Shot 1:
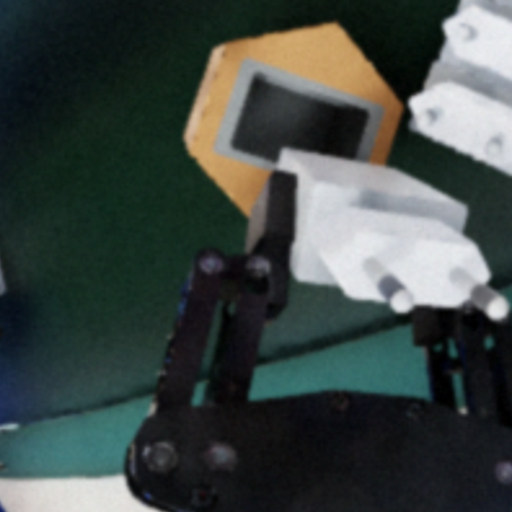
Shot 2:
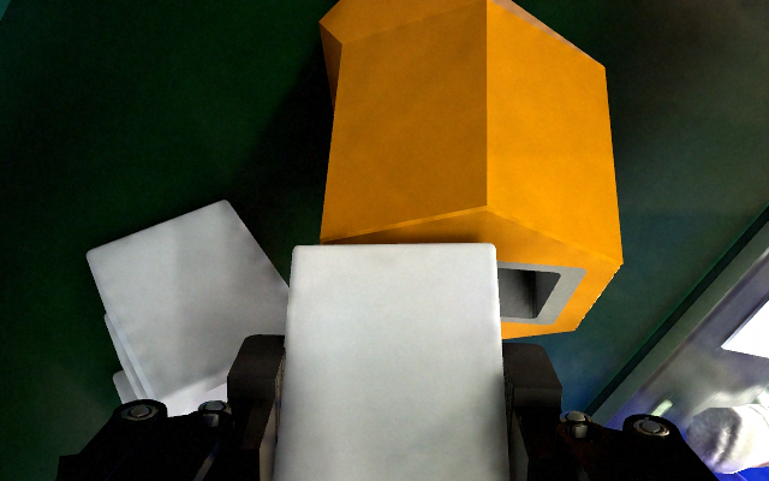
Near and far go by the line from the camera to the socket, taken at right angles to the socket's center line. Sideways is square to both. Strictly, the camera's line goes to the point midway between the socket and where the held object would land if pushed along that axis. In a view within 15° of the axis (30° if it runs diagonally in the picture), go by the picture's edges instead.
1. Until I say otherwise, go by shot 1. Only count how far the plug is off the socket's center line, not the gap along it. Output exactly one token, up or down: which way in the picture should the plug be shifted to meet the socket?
up

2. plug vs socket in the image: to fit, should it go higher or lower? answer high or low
high

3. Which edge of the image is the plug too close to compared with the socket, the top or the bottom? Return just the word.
bottom

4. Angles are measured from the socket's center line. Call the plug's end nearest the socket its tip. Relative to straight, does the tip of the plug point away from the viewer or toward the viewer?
away

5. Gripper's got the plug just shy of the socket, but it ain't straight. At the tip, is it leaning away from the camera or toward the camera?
Away

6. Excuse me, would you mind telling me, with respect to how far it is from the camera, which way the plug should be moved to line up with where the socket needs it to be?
Nearer the camera

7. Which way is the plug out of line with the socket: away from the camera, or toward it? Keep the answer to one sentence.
It is out of line away from the camera.

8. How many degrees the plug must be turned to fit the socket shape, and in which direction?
6.8° clockwise

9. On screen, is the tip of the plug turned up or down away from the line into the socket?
up

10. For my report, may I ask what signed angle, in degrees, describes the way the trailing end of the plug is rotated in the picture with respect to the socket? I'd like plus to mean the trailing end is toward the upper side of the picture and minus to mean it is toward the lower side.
-3.0°

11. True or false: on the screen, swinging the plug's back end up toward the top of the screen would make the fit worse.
False

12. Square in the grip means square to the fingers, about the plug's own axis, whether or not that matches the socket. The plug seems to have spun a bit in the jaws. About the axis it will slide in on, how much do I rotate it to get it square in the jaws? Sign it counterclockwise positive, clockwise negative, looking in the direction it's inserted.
-4.0°

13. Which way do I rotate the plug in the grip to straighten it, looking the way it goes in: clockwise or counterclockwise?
clockwise

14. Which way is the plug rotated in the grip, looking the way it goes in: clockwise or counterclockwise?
counterclockwise
